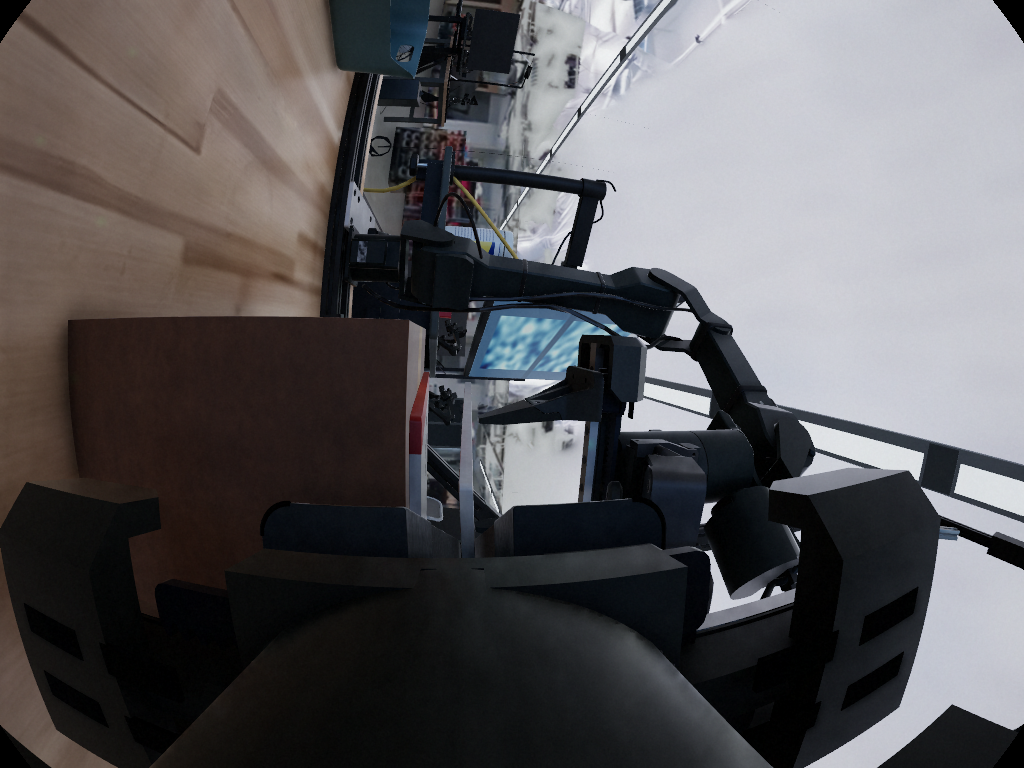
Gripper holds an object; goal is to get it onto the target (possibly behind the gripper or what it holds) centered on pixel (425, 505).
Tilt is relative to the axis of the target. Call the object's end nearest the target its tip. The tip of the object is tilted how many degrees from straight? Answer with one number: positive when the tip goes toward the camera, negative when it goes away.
-6°
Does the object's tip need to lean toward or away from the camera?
It needs to lean toward the camera.
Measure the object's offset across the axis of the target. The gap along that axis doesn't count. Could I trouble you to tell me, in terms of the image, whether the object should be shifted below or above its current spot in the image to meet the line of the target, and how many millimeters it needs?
Above, 15 mm
